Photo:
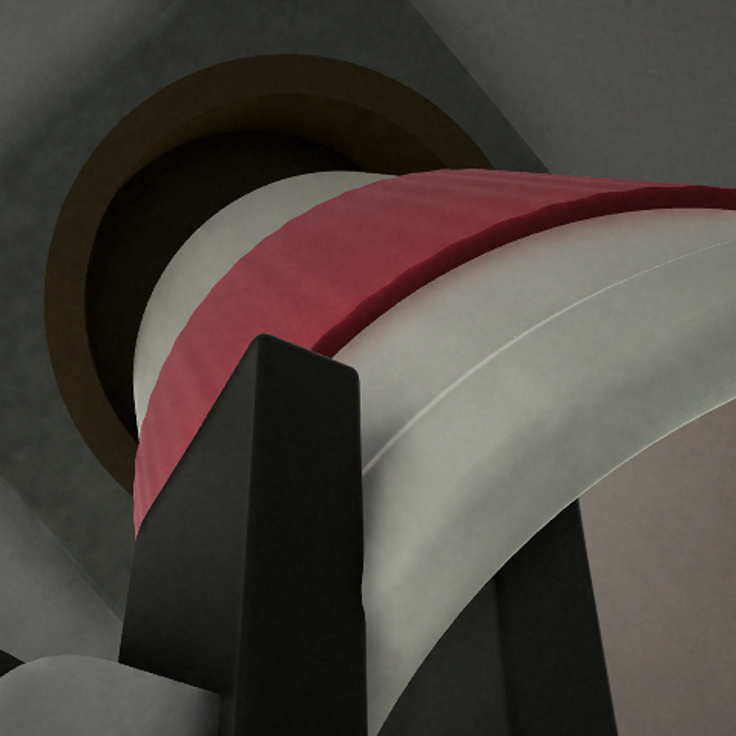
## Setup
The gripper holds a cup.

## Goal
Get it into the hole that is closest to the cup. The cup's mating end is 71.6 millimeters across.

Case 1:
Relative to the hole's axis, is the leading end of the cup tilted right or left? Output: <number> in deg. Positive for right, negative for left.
+1
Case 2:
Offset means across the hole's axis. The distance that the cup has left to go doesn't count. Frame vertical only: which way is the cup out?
Toward the bottom
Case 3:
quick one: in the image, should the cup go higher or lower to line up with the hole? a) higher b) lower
a
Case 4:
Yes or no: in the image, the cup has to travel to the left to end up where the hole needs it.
Yes
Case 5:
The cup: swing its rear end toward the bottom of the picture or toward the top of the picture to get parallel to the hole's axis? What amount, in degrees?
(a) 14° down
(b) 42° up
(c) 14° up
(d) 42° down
c
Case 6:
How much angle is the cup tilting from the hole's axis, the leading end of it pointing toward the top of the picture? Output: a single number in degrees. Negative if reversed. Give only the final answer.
+14
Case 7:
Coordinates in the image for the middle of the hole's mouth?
(296, 304)
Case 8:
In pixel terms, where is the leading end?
(332, 372)
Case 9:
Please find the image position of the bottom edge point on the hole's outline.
(296, 516)
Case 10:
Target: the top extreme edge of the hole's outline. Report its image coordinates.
(296, 93)
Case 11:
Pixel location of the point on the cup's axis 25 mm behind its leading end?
(370, 409)
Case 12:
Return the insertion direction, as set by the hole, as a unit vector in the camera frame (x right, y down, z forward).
[-0.16, 0.02, 0.99]
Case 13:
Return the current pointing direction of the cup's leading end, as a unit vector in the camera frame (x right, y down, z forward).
[-0.14, -0.22, 0.96]
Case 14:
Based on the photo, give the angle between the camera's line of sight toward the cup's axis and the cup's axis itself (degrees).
19
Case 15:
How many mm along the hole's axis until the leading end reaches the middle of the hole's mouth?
Hard to tell when looking along the axis: roughly 3 to 30 mm. A side view would settle it.
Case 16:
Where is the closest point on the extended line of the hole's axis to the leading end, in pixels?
(315, 298)
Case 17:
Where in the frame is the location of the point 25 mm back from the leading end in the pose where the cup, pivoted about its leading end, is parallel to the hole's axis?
(373, 369)
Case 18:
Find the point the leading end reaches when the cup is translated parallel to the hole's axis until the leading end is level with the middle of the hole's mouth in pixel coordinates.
(312, 374)
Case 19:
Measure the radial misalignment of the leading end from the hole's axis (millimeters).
12.7
